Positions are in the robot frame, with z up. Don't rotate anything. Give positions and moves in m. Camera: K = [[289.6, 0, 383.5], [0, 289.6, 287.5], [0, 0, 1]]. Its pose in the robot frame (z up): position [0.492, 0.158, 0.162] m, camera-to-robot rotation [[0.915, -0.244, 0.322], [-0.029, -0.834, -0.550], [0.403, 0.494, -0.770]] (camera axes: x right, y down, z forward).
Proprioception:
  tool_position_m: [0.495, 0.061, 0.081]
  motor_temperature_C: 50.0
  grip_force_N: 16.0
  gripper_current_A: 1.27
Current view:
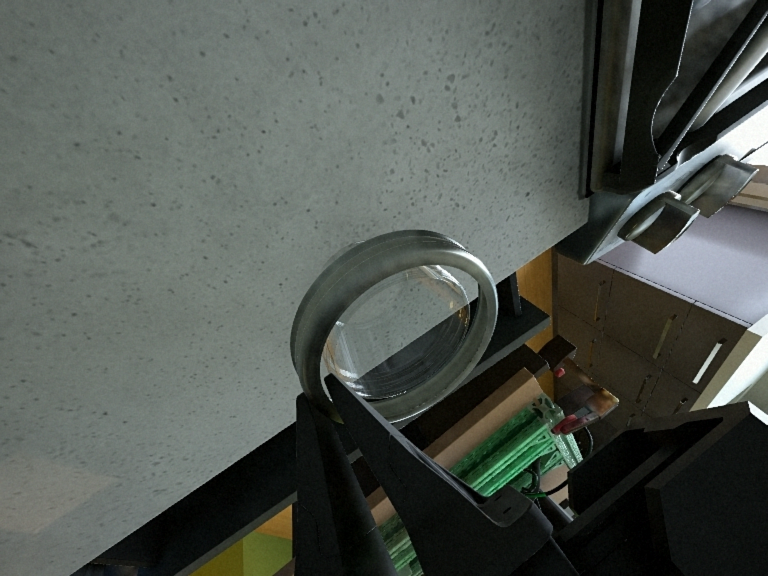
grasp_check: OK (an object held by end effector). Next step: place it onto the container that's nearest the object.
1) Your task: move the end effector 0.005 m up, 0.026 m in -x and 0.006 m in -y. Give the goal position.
[0.469, 0.055, 0.086]
